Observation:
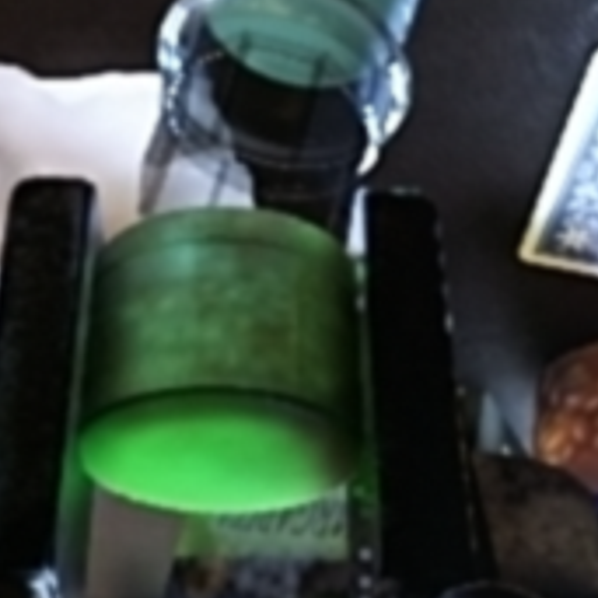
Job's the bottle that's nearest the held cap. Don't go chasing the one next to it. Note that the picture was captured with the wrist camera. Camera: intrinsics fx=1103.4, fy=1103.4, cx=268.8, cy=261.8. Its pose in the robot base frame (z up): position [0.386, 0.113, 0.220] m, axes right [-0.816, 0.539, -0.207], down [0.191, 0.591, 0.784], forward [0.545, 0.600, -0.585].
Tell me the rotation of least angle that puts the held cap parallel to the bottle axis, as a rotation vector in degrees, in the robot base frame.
[8, 8, 0]
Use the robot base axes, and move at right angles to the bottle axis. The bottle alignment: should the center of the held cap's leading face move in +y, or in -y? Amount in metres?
-y, 0.005 m
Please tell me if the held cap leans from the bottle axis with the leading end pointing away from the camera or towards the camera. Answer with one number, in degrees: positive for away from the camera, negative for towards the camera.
0
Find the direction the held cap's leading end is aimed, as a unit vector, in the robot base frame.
[0.14, -0.14, -0.98]
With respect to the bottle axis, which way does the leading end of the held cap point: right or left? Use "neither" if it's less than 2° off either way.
left
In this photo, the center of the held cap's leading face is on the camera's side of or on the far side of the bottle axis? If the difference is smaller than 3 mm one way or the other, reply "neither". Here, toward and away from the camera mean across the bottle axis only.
far side
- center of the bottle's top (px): (240, 215)
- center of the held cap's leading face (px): (226, 286)
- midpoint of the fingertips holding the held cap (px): (226, 243)
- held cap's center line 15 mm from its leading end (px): (220, 430)
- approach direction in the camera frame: [0.21, -0.78, 0.59]
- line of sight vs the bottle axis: 52°
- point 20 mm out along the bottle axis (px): (185, 404)
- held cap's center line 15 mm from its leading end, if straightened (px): (186, 423)
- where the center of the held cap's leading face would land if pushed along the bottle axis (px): (233, 260)
